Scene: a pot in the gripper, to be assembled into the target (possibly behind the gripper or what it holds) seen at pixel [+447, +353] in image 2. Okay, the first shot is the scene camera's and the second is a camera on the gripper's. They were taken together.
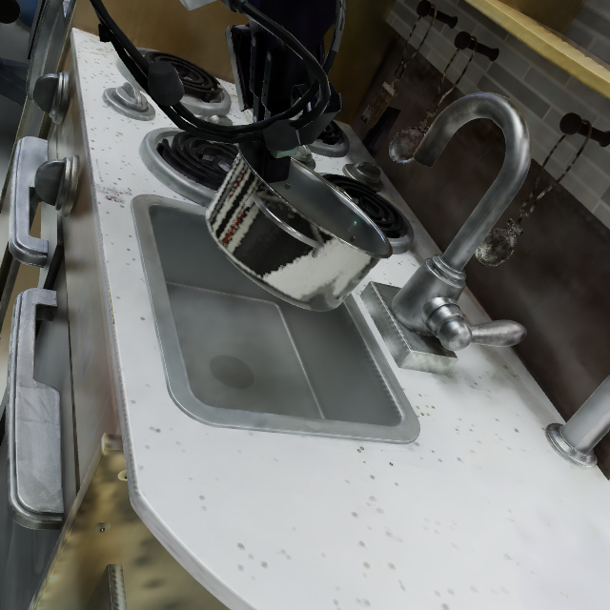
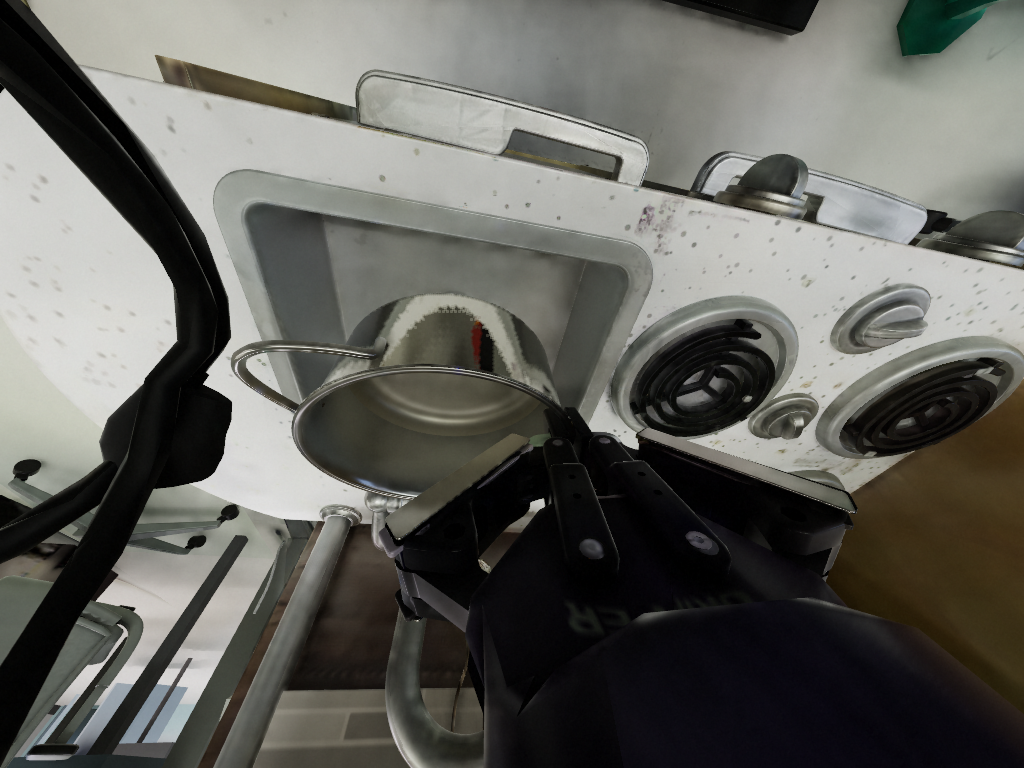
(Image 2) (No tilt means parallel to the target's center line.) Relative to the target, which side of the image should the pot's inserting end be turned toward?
Right
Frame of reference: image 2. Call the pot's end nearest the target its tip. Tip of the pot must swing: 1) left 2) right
2
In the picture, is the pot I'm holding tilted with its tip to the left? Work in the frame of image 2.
Yes
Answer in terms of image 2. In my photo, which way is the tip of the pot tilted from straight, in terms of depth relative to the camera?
Toward the camera
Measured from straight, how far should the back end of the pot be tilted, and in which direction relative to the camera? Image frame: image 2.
11°, toward the camera
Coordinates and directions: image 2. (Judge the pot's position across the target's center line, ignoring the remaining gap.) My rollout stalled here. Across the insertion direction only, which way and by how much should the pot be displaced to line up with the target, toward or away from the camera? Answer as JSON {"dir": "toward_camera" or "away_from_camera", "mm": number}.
{"dir": "away_from_camera", "mm": 11.9}
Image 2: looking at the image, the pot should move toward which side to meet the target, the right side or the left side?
the left side
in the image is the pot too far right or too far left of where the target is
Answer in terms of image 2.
too far right
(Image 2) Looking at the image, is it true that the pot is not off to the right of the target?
No
